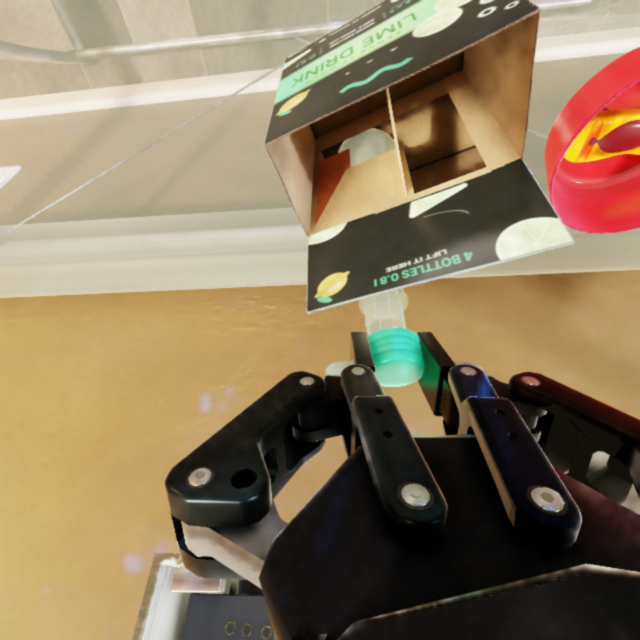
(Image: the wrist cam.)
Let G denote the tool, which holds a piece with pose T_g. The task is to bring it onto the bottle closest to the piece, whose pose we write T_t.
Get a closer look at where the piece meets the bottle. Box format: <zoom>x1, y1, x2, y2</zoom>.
<zoom>340, 290, 450, 400</zoom>
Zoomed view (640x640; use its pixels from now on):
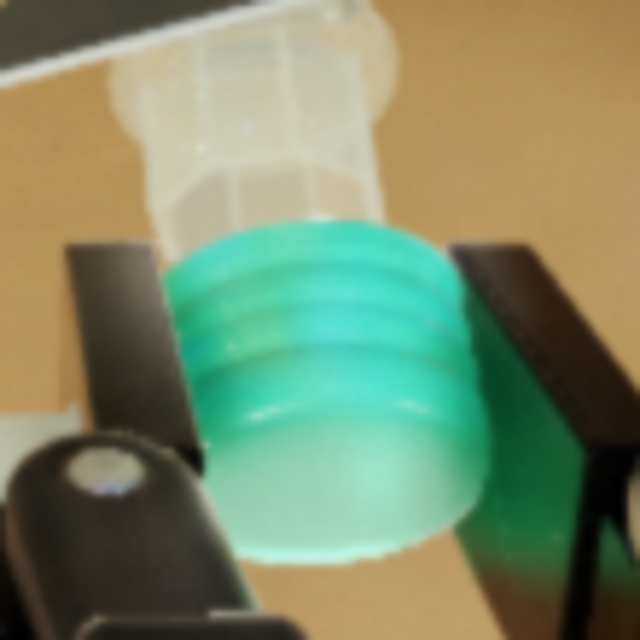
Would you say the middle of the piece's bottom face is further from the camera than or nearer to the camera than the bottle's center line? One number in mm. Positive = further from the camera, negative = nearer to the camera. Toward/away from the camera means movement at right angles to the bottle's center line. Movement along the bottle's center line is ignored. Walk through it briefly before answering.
Leading end at (298, 307), bottle at (267, 220)
Gap along the axis ≈ 11.9 mm
Pushed straight on, it lands at (284, 188)
Its miss has a component of 29.6 px nearer to the camera
Scale that way ≈ 6.93 px/mm
Offset = 29.6 / 6.93 = 4.3 mm
So: -4.3
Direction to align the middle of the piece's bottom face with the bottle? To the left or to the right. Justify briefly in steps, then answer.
Leading end at (298, 307), bottle at (267, 220)
Gap along the axis ≈ 11.9 mm
Pushed straight on, it lands at (284, 188)
Its miss has a component of 20.5 px to the right
Scale that way ≈ 12.04 px/mm
Offset = 20.5 / 12.04 = 1.7 mm
So: Left
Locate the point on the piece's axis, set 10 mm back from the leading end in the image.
(314, 415)
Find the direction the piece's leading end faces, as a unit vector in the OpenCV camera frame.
[0.00, -0.79, 0.61]
